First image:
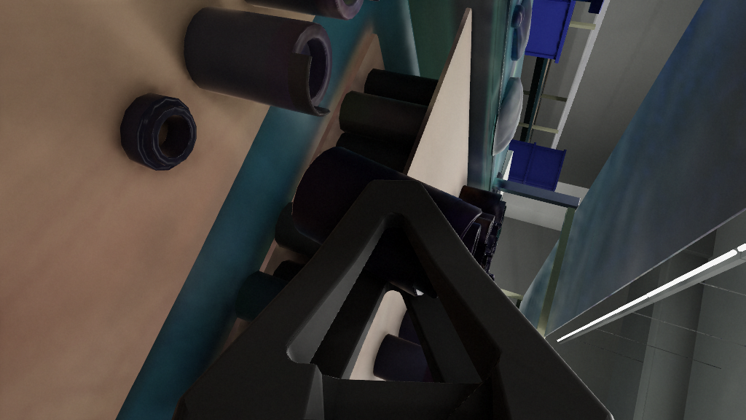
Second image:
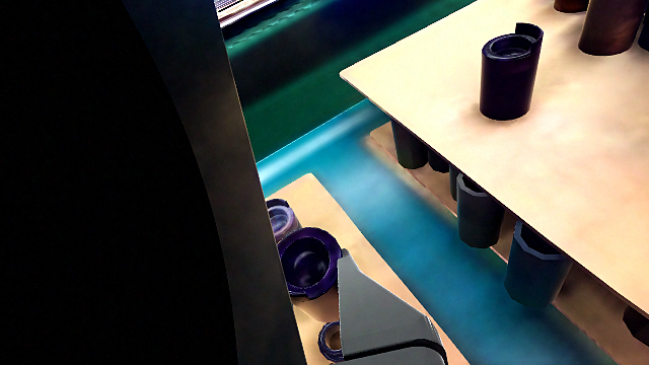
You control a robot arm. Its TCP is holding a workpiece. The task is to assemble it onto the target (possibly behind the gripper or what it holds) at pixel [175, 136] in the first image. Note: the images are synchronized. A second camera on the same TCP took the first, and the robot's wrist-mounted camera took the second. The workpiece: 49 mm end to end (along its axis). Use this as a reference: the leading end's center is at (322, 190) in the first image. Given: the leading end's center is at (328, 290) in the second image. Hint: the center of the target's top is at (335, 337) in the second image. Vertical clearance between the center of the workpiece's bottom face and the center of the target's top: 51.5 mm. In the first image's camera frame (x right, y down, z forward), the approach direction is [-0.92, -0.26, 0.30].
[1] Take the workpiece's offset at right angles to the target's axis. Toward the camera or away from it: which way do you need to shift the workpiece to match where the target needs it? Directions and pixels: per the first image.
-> Toward
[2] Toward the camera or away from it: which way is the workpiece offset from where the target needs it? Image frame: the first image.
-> Away
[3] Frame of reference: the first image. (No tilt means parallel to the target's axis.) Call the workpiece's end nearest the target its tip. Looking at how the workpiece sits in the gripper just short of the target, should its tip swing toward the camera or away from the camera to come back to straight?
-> Its tip should swing 5° toward the camera.
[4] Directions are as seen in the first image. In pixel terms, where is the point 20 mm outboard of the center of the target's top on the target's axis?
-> (225, 150)
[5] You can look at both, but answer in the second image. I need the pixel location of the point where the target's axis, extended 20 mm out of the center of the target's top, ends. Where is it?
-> (326, 325)
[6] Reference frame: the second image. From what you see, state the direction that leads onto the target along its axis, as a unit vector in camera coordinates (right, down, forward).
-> [0.28, 0.66, 0.70]
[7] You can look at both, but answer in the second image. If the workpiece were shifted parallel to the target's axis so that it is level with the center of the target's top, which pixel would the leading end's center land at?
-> (351, 327)
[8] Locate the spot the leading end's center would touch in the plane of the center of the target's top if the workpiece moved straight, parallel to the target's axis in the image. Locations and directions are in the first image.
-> (193, 154)
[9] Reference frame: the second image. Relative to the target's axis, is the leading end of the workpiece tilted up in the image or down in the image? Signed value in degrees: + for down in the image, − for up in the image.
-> -10
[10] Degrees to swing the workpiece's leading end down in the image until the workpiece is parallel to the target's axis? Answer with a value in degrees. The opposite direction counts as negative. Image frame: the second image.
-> 10
